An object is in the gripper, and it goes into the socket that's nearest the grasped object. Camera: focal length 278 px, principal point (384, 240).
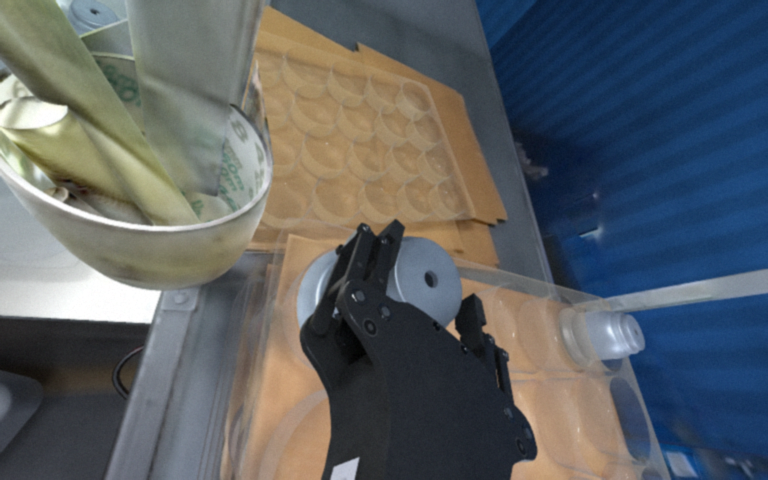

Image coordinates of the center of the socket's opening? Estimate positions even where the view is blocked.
(360, 305)

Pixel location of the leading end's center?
(356, 306)

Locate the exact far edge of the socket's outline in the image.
(407, 288)

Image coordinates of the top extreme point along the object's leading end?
(337, 250)

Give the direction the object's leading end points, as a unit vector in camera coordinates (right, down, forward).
[-0.56, 0.36, 0.75]

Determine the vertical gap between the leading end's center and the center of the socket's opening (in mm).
2

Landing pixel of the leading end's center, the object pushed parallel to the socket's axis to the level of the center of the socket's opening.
(355, 307)

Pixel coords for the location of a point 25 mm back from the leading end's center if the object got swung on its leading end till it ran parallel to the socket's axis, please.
(373, 300)

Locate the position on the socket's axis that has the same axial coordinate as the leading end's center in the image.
(361, 305)

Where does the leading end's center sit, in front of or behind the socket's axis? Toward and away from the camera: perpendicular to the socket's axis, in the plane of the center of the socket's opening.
in front

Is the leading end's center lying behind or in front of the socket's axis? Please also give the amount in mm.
4 mm in front
